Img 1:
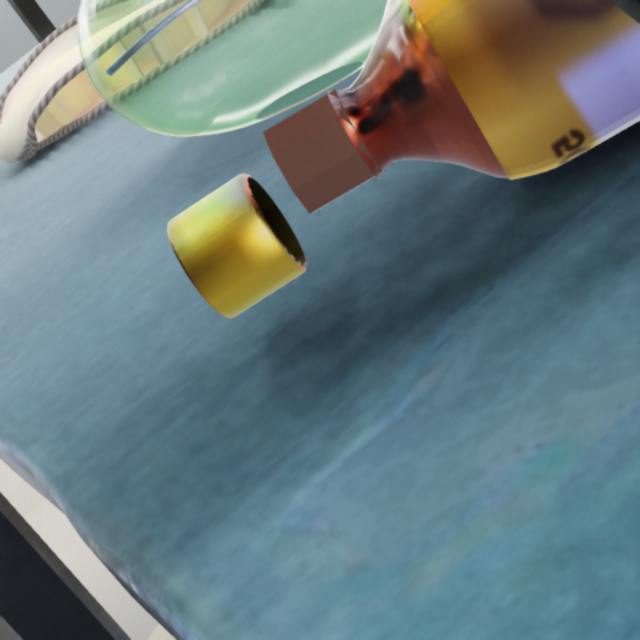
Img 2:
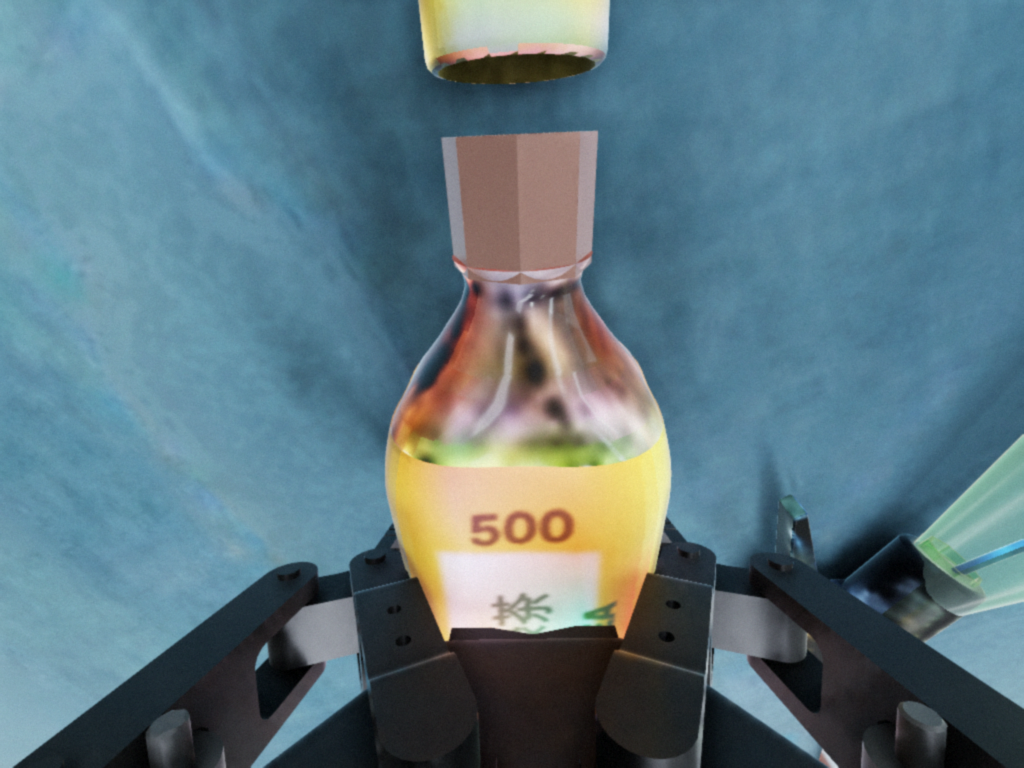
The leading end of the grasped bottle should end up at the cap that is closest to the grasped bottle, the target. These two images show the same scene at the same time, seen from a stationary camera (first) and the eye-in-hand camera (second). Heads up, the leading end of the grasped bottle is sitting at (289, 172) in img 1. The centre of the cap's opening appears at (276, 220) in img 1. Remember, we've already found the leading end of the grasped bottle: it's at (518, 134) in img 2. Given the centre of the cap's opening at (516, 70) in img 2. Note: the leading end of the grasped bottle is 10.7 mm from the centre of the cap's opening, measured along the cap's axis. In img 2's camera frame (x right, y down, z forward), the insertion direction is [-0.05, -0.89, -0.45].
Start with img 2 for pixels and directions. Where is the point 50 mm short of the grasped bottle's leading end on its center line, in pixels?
(525, 380)
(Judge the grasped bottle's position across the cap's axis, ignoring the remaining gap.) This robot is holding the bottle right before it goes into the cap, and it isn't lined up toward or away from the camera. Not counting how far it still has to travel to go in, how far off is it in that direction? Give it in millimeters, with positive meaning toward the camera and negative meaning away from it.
+10 mm
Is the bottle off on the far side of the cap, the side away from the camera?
No
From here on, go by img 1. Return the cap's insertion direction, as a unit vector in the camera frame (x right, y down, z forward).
[-0.83, 0.53, 0.17]
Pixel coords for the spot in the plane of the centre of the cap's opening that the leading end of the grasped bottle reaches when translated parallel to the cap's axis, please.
(257, 193)
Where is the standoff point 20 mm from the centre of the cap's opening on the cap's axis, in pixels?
(336, 181)
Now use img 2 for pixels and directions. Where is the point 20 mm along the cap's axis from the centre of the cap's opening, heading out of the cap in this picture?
(520, 188)
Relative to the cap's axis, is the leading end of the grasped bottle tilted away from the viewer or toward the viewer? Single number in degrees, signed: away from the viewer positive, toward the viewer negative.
-3
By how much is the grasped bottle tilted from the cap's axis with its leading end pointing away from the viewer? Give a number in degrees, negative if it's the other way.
-3
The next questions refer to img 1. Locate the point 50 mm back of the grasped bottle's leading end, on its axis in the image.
(446, 80)
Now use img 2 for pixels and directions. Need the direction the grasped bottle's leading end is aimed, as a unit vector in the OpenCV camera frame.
[-0.04, -0.87, -0.50]
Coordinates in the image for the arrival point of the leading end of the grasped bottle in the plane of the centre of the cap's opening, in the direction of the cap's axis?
(516, 60)
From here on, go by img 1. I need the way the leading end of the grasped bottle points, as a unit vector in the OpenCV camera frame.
[-0.86, 0.49, 0.16]
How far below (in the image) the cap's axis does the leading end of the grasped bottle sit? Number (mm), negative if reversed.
-9
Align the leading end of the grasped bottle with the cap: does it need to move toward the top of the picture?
No
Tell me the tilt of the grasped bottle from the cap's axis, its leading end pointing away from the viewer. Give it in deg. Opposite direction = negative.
0
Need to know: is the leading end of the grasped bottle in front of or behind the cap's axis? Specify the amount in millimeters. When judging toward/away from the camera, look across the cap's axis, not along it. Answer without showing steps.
In front, 3 mm
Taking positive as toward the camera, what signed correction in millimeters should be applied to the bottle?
-3 mm
